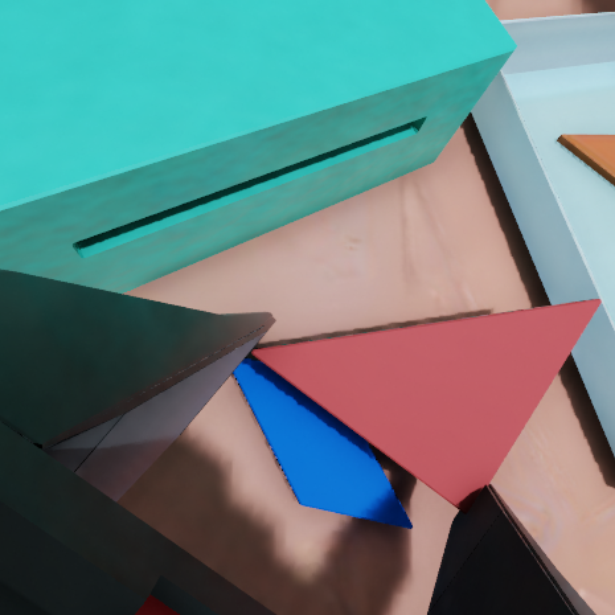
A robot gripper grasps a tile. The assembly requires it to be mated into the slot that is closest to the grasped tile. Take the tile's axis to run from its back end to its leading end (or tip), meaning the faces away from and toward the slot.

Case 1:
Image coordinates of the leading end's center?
(439, 321)
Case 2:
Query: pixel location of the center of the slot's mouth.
(279, 177)
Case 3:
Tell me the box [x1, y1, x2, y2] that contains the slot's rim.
[70, 116, 427, 259]
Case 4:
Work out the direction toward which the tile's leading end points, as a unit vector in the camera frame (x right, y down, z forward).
[-0.13, -0.98, 0.12]
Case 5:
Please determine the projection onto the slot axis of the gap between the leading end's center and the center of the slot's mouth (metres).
0.0497
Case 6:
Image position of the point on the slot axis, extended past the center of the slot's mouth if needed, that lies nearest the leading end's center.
(382, 356)
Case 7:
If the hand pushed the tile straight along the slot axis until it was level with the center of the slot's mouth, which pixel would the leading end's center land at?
(335, 150)
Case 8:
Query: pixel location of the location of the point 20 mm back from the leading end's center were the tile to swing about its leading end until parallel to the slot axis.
(485, 397)
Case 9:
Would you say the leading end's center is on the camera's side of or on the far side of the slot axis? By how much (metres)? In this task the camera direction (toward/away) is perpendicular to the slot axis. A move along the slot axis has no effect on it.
0.0026 m to the far side
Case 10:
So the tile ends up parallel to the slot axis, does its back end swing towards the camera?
yes
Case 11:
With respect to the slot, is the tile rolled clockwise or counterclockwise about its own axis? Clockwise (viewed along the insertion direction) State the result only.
counterclockwise
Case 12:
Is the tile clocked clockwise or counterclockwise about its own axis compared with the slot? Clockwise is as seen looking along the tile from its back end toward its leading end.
counterclockwise
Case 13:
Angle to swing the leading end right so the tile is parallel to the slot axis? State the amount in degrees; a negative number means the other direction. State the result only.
-23
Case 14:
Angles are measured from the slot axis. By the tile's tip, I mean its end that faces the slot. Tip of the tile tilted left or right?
Right
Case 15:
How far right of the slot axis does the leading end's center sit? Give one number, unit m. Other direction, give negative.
0.0154
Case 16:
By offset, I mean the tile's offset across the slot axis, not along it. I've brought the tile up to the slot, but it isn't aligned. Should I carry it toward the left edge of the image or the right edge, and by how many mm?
The left edge, 15.4 mm
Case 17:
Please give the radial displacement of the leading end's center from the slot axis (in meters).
0.0156
